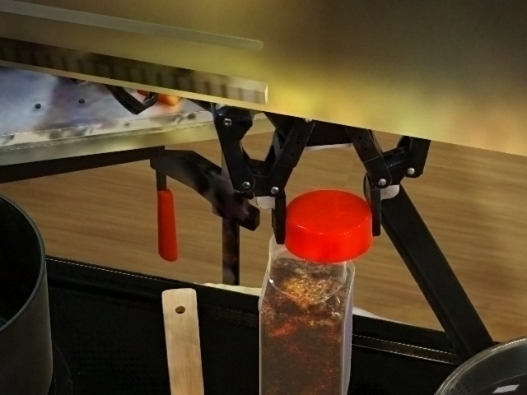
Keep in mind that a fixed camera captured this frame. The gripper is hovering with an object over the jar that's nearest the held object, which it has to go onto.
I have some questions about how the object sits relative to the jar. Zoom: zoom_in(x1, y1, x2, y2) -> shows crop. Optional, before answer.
zoom_in(210, 160, 440, 390)
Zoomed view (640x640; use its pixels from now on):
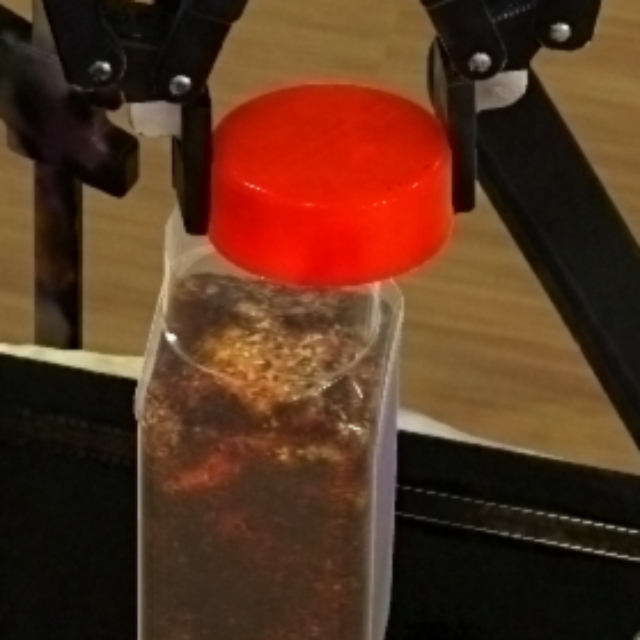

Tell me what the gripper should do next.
Swing the object's top 2 degrees right and 11 degrees towards the camera, pivoting on its leading end. Shift the object 1.26 cm left and 0.42 cm away from the camera. Then push it straight on.
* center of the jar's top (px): [273, 239]
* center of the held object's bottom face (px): [328, 222]
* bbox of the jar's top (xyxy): [165, 166, 382, 315]
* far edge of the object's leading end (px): [331, 157]
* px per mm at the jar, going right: 4.3
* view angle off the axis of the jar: 47 degrees
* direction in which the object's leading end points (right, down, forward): [0.02, 0.86, 0.51]
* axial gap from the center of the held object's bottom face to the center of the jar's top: 1.03 cm
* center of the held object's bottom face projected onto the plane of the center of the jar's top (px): [327, 254]
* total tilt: 12 degrees
